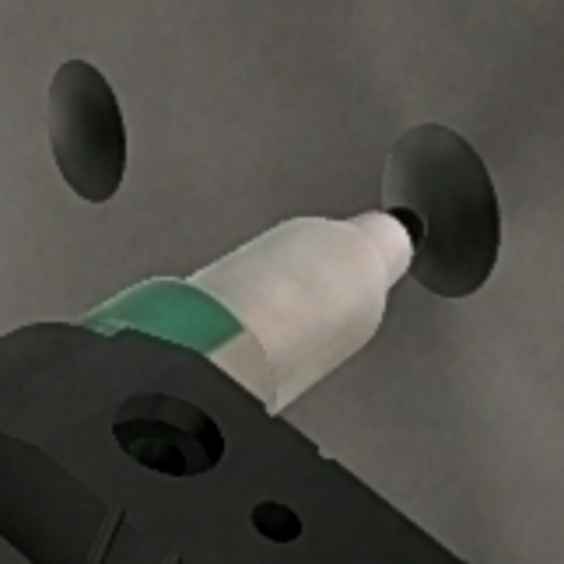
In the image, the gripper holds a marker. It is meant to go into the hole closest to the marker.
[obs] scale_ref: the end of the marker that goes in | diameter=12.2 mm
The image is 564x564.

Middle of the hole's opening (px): (439,210)
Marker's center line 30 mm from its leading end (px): (225,350)
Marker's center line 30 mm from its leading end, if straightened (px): (129,293)

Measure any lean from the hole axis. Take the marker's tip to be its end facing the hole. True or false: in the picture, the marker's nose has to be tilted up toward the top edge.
False

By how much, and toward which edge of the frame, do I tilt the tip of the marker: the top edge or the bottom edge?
11° toward the bottom edge
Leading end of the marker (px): (420,218)
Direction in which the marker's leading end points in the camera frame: [0.44, -0.29, 0.85]
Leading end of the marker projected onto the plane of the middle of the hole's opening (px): (424,217)

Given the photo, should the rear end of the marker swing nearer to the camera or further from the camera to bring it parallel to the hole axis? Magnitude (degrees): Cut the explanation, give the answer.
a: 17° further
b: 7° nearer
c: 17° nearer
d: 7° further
a

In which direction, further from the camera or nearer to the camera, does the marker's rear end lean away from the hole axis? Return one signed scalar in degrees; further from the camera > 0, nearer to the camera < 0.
-17

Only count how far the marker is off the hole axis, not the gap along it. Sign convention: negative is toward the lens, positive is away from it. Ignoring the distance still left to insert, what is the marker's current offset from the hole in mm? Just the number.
2.3

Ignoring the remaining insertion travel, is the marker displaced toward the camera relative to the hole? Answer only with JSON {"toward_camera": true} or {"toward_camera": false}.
{"toward_camera": false}

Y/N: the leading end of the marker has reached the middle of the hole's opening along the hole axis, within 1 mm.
Yes
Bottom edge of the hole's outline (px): (461,297)
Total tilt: 20°
